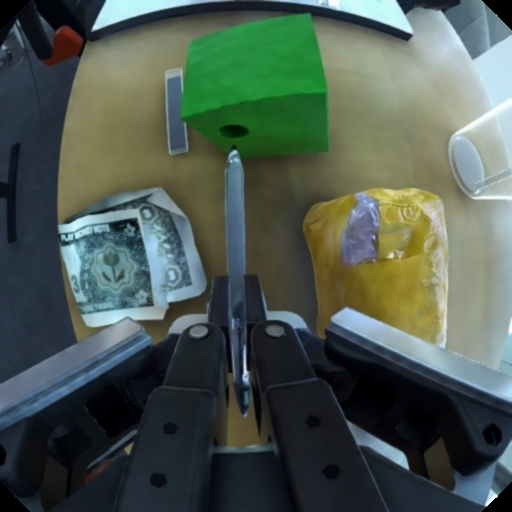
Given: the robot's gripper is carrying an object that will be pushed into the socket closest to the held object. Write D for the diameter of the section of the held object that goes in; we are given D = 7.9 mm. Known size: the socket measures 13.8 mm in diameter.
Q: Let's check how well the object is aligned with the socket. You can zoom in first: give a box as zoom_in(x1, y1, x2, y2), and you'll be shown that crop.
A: zoom_in(190, 110, 300, 220)
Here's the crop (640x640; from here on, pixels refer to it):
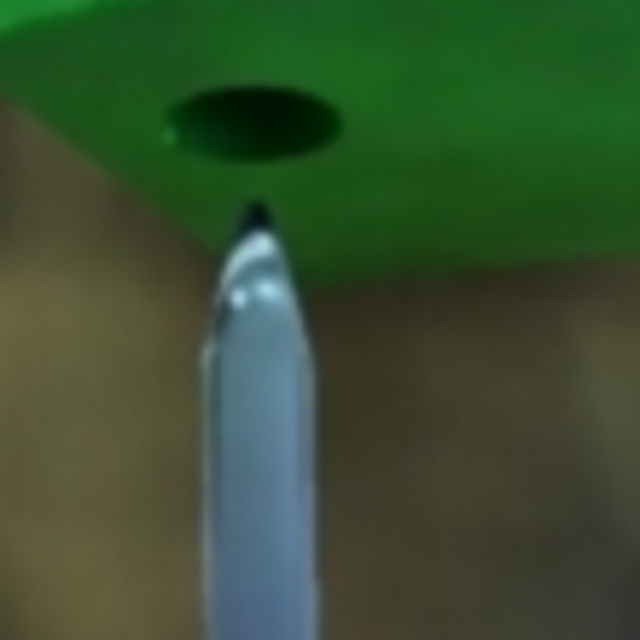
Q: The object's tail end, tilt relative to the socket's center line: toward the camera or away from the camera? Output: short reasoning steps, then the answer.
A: If it were straight, the object would be seen about 67° from end-on
It's seen about 74° from end-on
Its tail end leans 74 - 67 = 7° away from the camera, so its leading end points toward the camera
Answer: Away
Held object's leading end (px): (255, 204)
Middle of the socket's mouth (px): (251, 126)
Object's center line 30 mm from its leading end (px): (264, 608)
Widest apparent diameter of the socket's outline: 184 px
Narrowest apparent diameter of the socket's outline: 76 px
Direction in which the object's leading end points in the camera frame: [-0.02, -0.98, -0.19]
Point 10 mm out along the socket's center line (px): (251, 245)
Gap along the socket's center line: 7.3 mm
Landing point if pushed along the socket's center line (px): (255, 116)
